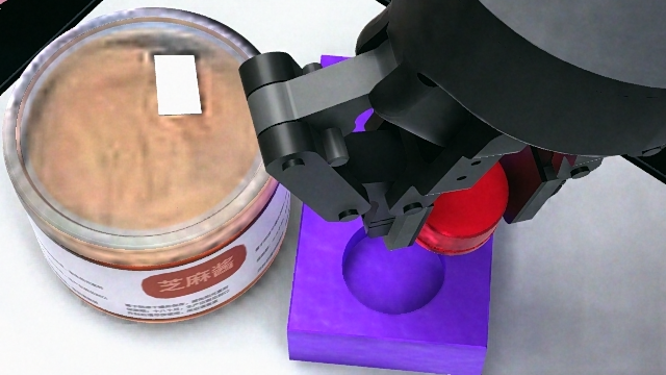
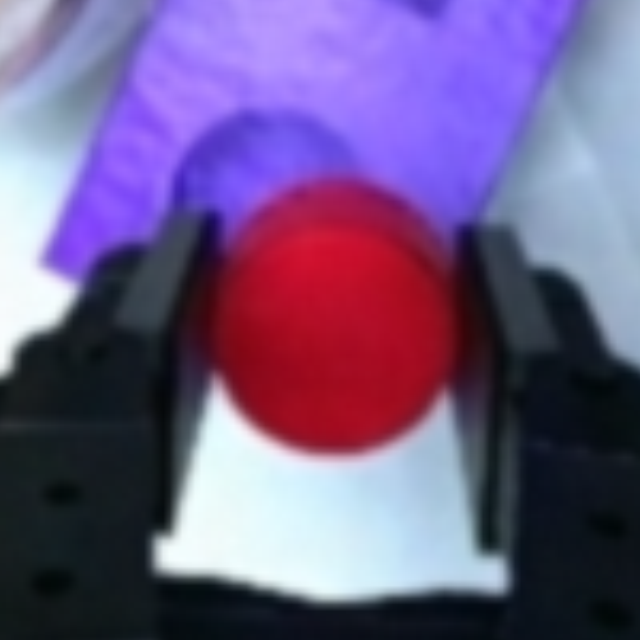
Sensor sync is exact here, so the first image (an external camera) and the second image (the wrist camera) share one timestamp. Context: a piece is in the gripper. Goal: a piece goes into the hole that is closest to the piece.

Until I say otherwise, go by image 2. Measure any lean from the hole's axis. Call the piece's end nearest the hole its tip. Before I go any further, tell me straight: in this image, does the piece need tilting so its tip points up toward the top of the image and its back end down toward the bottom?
No
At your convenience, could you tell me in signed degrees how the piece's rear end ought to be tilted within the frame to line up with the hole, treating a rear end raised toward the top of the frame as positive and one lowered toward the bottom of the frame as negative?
+10°
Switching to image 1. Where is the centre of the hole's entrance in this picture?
[394, 264]
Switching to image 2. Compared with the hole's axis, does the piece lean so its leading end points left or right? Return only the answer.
left
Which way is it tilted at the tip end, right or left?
left
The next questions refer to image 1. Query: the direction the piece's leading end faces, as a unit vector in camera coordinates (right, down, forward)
[-0.12, 0.35, 0.93]
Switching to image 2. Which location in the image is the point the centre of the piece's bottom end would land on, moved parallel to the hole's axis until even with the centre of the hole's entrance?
[358, 234]
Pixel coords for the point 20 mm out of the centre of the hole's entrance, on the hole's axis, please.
[248, 236]
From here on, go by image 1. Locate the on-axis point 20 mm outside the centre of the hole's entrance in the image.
[396, 236]
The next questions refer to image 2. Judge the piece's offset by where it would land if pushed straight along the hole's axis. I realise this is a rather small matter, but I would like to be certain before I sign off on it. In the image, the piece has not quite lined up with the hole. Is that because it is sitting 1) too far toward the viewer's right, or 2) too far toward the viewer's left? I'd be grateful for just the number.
1
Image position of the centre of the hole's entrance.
[269, 210]
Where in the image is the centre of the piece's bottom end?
[335, 292]
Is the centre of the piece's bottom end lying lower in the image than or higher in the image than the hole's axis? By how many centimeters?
0.34 cm lower
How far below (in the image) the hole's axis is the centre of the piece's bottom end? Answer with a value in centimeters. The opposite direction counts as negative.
0.34
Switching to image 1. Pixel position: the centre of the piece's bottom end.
[448, 205]
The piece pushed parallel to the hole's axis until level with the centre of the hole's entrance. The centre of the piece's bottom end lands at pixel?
[440, 260]
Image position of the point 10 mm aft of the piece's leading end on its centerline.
[455, 193]
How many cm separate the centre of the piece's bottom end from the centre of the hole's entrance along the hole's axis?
3.71 cm
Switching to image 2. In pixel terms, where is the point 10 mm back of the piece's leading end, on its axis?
[334, 327]
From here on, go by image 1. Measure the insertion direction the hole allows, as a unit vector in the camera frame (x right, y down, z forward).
[0.00, 0.48, 0.88]
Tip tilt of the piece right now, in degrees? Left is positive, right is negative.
+8°
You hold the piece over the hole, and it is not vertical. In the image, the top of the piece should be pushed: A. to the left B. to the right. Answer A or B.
A
